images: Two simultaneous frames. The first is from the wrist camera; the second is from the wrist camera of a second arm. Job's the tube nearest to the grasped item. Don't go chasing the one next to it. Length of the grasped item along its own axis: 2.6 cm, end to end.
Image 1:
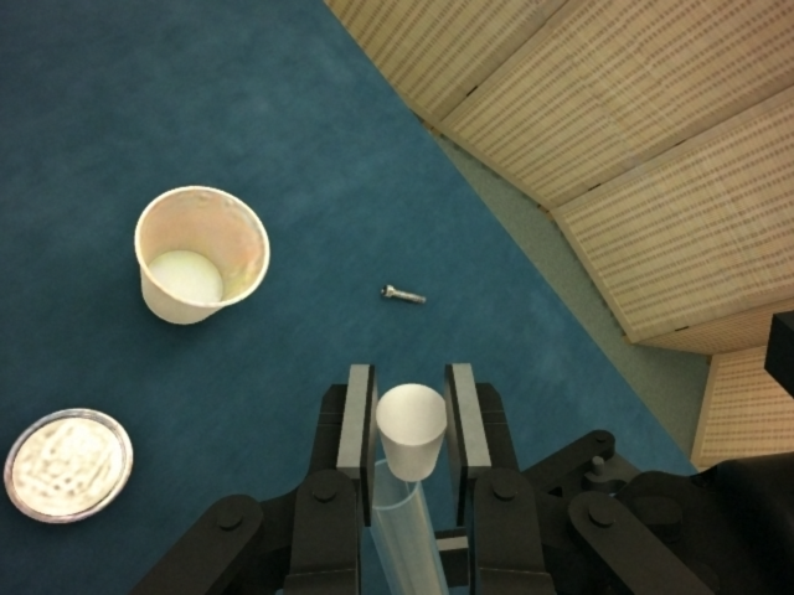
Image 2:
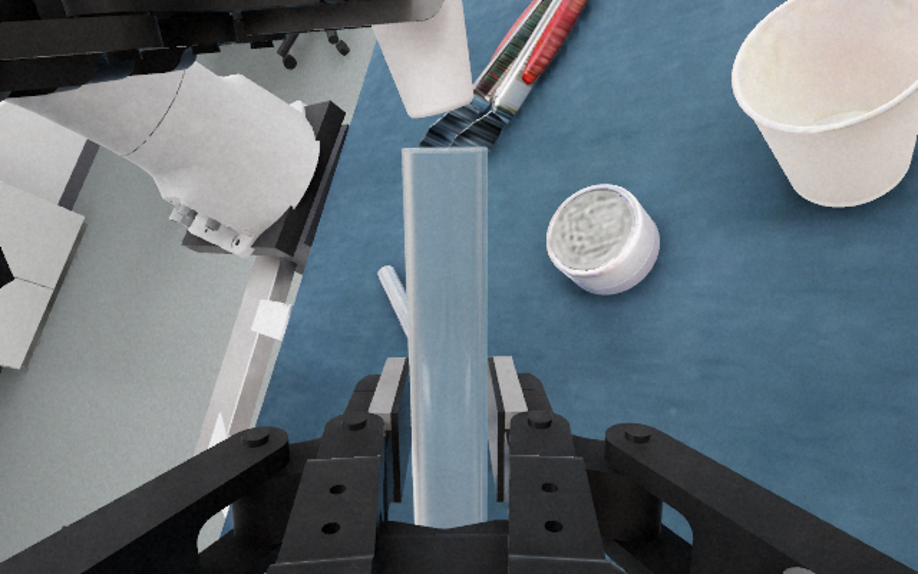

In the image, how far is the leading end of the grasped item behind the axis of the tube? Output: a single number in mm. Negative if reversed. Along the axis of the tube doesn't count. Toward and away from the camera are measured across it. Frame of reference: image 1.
-2
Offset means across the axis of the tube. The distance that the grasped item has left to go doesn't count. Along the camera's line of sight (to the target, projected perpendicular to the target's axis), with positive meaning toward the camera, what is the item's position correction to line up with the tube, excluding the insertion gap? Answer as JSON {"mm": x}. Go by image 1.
{"mm": -2}
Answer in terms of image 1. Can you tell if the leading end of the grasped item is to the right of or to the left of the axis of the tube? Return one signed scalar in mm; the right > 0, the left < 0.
9
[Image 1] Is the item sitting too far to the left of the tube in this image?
No
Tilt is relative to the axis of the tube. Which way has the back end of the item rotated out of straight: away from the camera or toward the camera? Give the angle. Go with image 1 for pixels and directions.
Toward the camera, 16°
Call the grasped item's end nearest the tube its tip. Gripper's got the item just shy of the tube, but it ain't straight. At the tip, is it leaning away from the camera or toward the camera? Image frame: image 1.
Away
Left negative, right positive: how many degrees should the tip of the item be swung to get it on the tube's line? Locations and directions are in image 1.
7°
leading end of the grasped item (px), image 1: (411, 460)
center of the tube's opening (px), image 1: (387, 481)
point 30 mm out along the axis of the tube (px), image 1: (367, 412)
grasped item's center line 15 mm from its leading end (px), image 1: (411, 434)
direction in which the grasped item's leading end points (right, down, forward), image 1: [0.01, 0.73, 0.68]
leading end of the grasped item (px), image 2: (441, 108)
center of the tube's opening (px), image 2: (444, 147)
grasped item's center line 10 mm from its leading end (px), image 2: (429, 62)
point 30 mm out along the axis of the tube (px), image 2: (442, 14)
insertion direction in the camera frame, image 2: [0.01, 0.97, 0.24]
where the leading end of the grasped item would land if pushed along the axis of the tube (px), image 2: (442, 147)
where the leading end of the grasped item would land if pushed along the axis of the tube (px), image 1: (416, 478)
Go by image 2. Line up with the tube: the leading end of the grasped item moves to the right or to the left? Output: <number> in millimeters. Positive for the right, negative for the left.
1
